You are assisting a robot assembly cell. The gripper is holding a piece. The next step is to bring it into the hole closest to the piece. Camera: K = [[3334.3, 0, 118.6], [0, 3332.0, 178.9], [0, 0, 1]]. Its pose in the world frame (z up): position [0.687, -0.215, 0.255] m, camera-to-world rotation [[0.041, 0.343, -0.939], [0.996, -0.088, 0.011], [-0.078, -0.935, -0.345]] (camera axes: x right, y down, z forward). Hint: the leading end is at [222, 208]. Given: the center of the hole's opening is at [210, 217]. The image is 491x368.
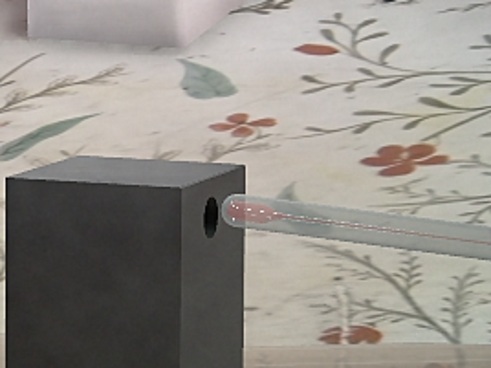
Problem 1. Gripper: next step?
Swing the piece's tail end 3.8 degrees toward the top of the picture and 2.1 degrees to the near side, pivoting on its leading end. Move the piece 1.6 mm toward the bottom of the picture and 4.8 mm to the far side. Then push it straight in.

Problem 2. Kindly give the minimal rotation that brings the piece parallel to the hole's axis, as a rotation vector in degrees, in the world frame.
[4, -2, -1]

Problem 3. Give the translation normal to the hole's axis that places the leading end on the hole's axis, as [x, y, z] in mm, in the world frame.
[-3.5, 1.5, -3.2]

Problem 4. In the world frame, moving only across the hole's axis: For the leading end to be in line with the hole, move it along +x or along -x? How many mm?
-x, 3.5 mm

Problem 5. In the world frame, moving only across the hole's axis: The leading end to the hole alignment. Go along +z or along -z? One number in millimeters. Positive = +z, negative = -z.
-3.2

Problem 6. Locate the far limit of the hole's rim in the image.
[218, 218]

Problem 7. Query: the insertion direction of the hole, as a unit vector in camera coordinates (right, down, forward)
[-0.93, -0.05, 0.36]

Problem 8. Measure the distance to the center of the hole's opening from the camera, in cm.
53.5 cm

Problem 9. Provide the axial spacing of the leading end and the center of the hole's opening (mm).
3.4 mm

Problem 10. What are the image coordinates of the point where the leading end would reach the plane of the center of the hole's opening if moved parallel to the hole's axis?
[201, 207]
